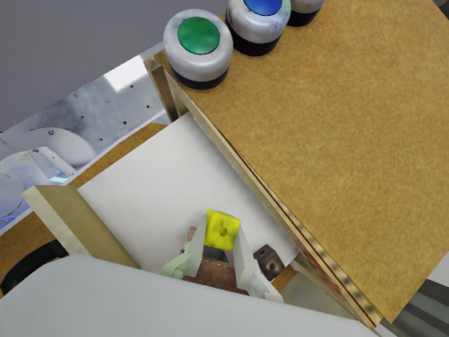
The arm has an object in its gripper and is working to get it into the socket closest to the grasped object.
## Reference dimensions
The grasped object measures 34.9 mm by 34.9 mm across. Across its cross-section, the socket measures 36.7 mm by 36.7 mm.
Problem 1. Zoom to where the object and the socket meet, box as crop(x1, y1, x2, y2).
crop(180, 190, 280, 290)
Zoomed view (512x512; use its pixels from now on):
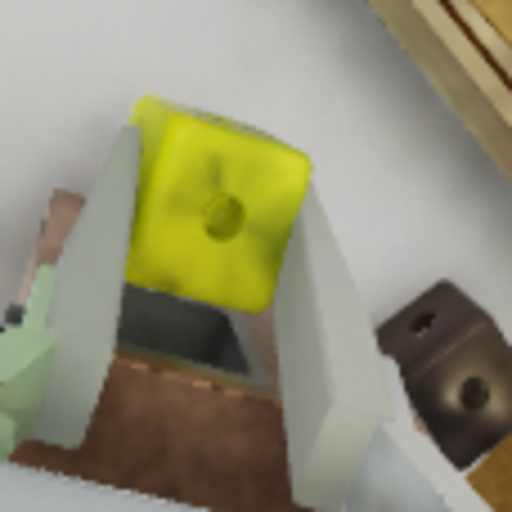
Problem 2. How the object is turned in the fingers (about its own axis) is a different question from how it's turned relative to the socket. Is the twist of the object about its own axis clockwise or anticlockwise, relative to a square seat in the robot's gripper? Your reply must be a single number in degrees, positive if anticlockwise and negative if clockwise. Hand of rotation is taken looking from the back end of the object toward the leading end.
12
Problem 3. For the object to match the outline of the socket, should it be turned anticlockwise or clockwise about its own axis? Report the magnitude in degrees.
clockwise, 12°
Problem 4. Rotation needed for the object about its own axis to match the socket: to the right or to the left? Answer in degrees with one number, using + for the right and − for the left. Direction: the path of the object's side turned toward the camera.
-12
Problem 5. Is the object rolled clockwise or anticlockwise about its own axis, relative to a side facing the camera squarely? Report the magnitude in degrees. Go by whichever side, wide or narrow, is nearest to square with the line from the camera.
anticlockwise, 22°
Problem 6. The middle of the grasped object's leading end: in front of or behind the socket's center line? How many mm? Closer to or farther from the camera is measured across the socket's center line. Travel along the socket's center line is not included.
Unclear from this view: somewhere between 8.0 mm in front and 5.0 mm behind. A closer look or another angle would help.
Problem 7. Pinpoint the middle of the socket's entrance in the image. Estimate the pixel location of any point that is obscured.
[160, 319]
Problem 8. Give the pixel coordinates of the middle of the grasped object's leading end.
[173, 274]
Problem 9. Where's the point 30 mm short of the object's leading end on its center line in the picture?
[217, 142]
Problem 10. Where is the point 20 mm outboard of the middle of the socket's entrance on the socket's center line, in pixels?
[189, 228]
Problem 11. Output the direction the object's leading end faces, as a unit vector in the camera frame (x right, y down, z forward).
[-0.32, 0.93, -0.18]
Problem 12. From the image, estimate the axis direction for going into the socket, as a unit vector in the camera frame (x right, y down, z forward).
[-0.31, 0.94, -0.16]
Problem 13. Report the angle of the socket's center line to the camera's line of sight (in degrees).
73°
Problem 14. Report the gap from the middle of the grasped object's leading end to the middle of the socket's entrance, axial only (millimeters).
9.7 mm
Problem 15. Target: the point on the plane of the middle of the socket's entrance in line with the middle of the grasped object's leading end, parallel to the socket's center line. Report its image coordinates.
[159, 319]
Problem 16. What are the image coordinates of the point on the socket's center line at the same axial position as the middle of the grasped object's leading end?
[175, 275]
